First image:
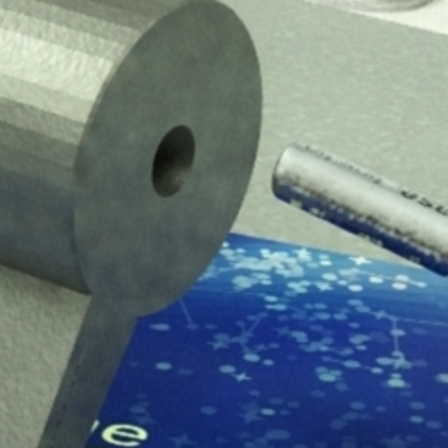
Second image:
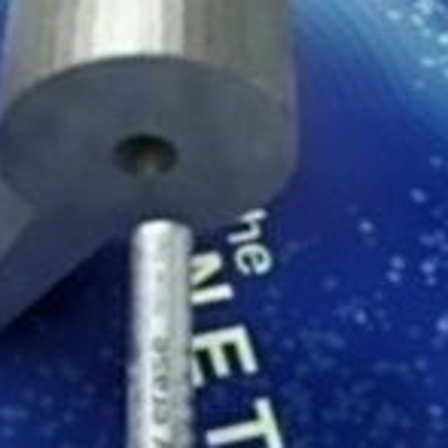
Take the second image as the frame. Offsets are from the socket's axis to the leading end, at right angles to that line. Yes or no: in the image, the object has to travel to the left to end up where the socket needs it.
Yes

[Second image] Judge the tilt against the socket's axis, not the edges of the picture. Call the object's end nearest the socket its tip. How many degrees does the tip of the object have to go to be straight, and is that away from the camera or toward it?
8°, away from the camera

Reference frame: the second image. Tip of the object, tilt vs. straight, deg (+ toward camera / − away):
8°

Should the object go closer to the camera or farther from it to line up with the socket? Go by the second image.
Farther

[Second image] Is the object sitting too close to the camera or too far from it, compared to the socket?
Too close

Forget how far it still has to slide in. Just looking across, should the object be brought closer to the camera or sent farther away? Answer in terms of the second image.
farther away
